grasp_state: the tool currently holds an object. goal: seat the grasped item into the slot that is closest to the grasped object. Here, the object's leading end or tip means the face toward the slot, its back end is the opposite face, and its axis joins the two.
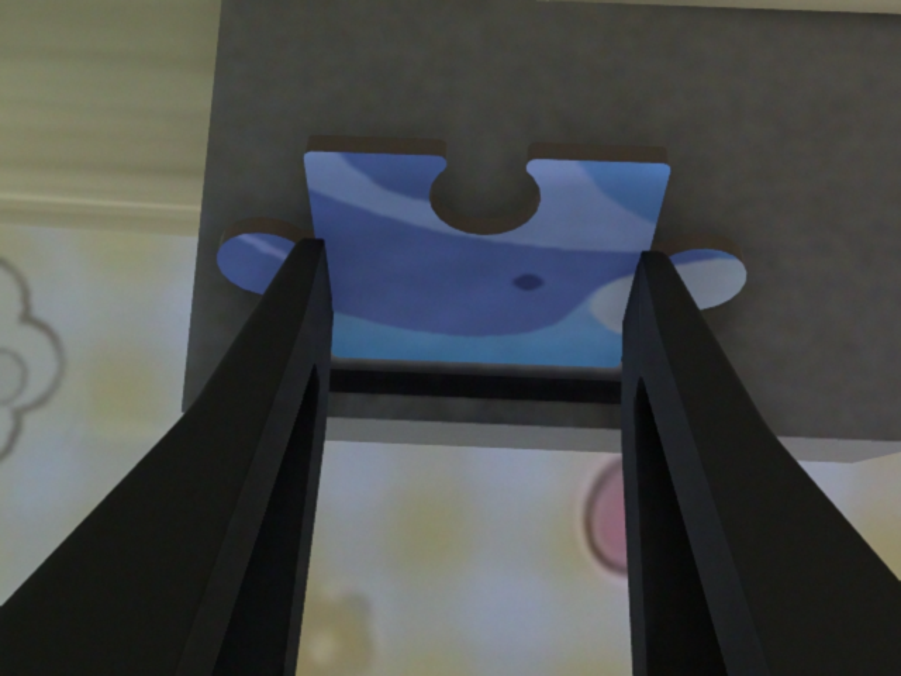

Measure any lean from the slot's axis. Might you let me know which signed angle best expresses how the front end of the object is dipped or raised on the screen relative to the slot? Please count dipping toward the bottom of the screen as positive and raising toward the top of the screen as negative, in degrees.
+23°
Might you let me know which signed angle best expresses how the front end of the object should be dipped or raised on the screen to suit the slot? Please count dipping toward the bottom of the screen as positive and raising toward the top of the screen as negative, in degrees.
-23°
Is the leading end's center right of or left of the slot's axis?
Left
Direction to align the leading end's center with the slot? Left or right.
Right
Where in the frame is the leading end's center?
(475, 354)
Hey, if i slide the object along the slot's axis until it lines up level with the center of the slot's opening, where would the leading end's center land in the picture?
(474, 364)
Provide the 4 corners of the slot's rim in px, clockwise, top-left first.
(270, 346), (728, 365), (729, 409), (267, 389)
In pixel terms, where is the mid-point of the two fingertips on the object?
(480, 274)
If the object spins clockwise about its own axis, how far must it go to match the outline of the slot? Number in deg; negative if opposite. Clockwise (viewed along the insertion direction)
0
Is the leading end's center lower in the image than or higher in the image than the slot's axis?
Higher
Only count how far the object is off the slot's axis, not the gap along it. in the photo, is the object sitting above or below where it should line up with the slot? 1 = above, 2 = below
1
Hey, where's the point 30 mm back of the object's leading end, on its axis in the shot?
(483, 208)
